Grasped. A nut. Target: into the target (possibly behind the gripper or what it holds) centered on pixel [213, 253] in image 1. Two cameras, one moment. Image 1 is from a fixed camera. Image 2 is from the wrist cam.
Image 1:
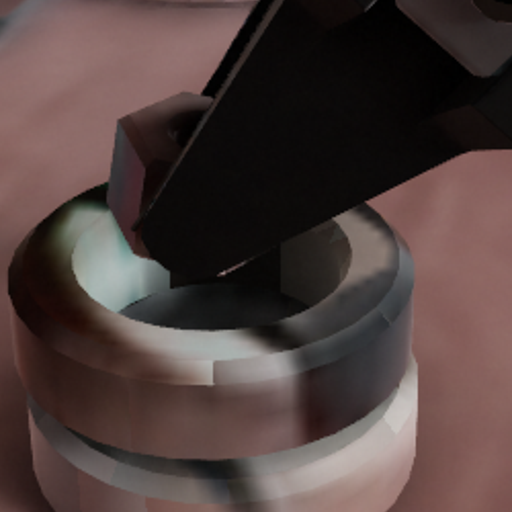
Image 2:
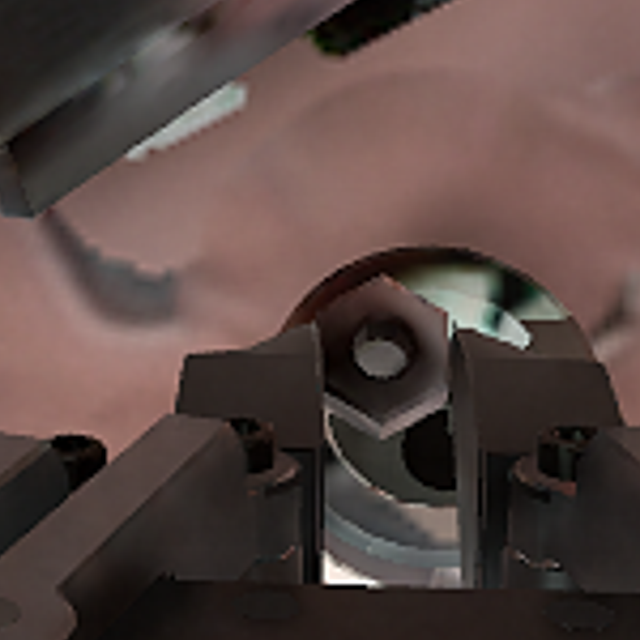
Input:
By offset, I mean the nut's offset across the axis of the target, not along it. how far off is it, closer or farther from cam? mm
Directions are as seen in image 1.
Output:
closer, 6.1 mm
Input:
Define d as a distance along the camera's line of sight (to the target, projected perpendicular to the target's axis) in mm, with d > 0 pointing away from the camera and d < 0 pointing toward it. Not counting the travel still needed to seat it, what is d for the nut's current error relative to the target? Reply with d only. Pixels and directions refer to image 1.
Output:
-6.1
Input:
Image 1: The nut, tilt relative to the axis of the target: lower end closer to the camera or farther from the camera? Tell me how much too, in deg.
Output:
2 deg farther
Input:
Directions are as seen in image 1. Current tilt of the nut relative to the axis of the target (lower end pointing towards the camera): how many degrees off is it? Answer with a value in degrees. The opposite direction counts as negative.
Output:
-2
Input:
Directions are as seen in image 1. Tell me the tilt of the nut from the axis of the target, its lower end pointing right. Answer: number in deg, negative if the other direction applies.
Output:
-10
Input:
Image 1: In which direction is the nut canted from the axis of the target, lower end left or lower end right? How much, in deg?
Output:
10 deg left
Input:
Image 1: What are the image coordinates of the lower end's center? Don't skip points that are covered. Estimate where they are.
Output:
(193, 229)
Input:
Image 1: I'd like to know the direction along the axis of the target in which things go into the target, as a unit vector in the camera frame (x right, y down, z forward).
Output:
[-0.03, 0.84, 0.53]
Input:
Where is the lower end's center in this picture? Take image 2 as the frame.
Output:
(379, 368)
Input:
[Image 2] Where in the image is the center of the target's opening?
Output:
(435, 395)
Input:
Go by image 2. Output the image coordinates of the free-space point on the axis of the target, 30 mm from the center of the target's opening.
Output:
(452, 280)
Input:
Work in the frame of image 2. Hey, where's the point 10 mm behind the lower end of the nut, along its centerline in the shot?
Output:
(382, 347)
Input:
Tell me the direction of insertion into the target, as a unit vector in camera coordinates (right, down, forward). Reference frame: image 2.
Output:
[0.03, 0.52, 0.86]
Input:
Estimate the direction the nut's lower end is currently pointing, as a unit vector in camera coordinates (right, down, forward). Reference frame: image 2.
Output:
[0.04, 0.36, 0.93]
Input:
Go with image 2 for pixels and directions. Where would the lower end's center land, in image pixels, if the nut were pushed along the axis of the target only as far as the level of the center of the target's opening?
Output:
(377, 390)
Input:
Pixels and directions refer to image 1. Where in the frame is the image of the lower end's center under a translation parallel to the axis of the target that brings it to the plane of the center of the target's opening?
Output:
(195, 289)
